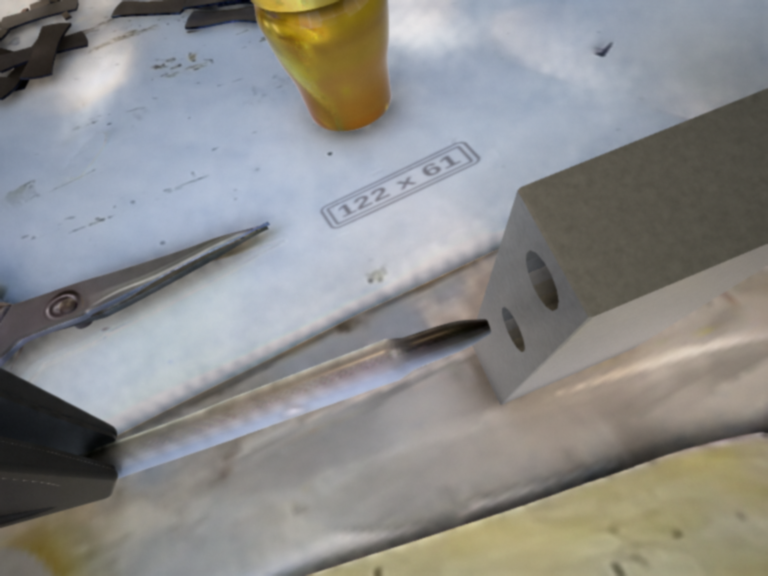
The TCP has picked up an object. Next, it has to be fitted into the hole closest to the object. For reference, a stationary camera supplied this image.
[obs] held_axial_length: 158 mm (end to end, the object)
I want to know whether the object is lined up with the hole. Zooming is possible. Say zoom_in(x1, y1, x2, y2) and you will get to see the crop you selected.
zoom_in(350, 230, 600, 480)
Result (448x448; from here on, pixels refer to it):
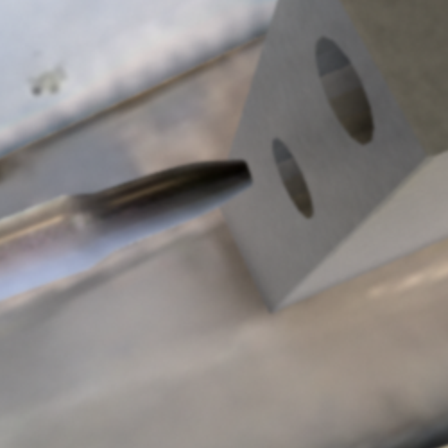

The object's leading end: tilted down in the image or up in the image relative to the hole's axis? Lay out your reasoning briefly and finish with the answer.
Leading end at (250, 171)
30 mm back along its center line: (33, 248)
If it were straight, that would be at (37, 260)
The difference has a component of 12.9 px up in the image
At about 7.76 px/mm, that's 12.9 / 7.76 = 1.7 mm
Its back end leans asin(1.7 / 30) = 3° that way, so its leading end points down in the image
=> Down

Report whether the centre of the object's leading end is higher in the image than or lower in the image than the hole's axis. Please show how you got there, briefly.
Leading end at (250, 171), hole at (291, 178)
Gap along the axis ≈ 4.1 mm
Pushed straight in, it lands at (278, 159)
Its miss has a component of 21.9 px up in the image
Scale that way ≈ 7.82 px/mm
Offset = 21.9 / 7.82 = 2.8 mm
=> Higher

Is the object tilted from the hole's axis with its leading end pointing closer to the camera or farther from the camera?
Closer
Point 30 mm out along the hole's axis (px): (75, 268)
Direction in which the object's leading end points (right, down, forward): [0.94, -0.33, -0.02]
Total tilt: 5°
